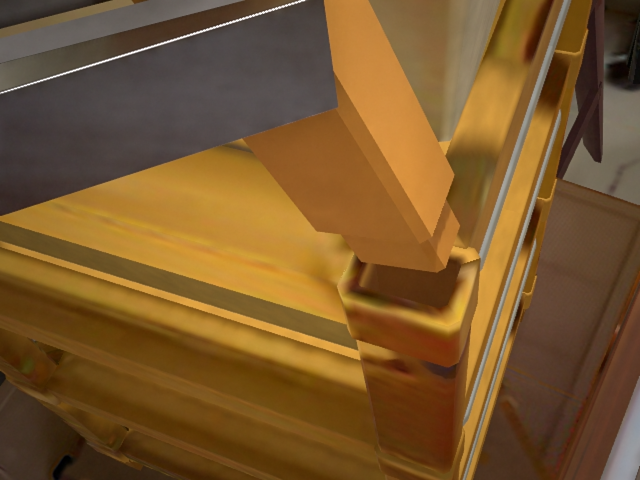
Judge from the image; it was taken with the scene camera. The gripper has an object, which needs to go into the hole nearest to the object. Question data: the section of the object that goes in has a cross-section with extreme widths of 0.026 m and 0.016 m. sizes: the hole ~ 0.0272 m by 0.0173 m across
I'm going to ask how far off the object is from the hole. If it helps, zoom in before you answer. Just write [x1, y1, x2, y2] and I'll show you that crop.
[220, 40, 560, 380]
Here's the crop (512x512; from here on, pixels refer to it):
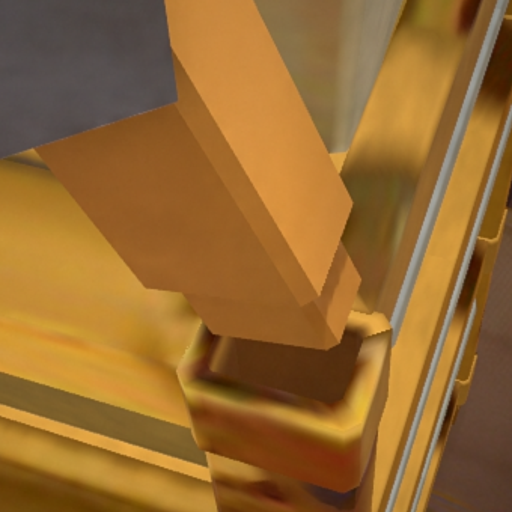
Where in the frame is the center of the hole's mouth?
(284, 349)
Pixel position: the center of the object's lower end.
(282, 303)
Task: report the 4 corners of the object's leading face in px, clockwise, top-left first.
(233, 259), (364, 272), (336, 351), (204, 332)
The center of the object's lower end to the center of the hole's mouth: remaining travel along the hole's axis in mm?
16 mm
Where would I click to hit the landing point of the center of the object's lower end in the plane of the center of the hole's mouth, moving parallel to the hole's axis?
(286, 349)
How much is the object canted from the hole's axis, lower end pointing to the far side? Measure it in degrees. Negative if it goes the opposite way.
-2.2
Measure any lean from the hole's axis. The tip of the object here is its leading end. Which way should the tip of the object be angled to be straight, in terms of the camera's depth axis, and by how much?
Away from the camera, 2.2°
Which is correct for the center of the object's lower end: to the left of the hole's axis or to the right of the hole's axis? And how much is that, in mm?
0 mm
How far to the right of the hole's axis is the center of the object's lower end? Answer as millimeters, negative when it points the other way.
0
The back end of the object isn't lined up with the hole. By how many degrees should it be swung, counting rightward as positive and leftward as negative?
+17.0°
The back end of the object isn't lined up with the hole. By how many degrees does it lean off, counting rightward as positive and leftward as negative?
-17.0°
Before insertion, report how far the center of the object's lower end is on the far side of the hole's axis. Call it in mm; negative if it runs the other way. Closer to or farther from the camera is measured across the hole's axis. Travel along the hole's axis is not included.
0
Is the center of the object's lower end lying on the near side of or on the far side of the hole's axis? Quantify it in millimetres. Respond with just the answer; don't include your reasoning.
0 mm
